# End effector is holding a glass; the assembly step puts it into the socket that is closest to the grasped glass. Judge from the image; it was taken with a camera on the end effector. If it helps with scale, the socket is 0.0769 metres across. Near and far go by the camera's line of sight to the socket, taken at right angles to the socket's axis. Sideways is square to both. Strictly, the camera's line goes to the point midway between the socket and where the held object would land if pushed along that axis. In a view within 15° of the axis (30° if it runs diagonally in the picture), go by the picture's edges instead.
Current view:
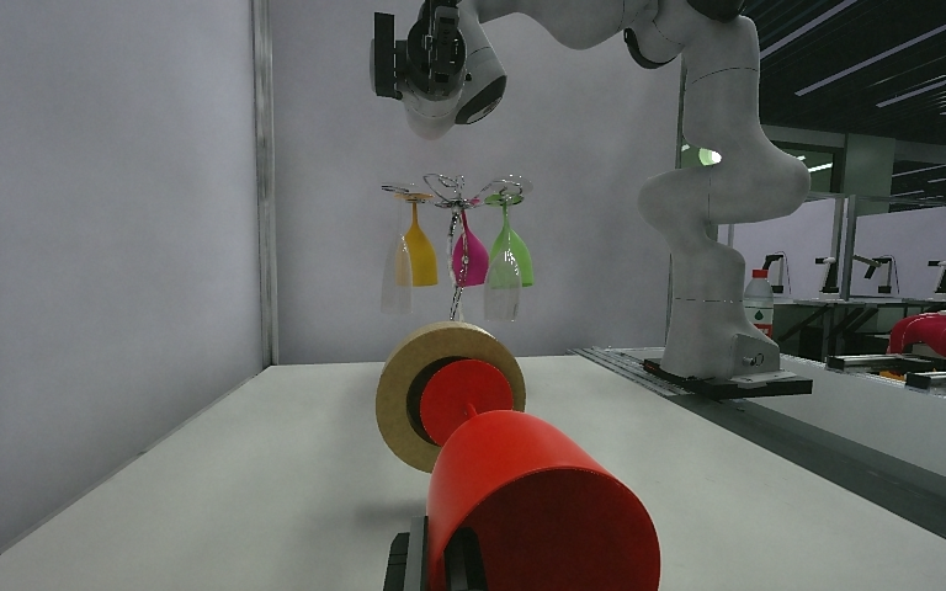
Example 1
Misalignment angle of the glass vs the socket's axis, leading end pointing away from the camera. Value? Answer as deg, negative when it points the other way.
1
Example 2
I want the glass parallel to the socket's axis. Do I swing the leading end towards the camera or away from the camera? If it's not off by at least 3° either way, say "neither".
neither
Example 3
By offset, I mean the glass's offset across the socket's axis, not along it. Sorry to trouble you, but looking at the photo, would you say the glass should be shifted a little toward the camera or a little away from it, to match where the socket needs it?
toward
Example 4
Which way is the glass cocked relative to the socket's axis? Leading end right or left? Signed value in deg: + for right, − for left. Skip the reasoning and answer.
-1
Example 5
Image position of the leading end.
[467, 405]
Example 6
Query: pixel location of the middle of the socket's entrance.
[453, 402]
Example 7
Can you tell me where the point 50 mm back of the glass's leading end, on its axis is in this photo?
[480, 432]
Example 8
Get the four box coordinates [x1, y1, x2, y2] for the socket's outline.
[406, 356, 498, 447]
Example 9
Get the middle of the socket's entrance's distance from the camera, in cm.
29.4 cm
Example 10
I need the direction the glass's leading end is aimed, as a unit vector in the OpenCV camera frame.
[-0.19, -0.05, 0.98]
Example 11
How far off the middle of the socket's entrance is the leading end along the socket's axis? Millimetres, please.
Can't tell exactly at this size: about 0 to 29 mm. A closer look would settle it.
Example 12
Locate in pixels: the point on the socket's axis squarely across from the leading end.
[454, 404]
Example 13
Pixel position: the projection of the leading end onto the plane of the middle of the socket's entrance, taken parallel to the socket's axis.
[466, 403]
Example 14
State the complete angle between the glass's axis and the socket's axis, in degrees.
1°
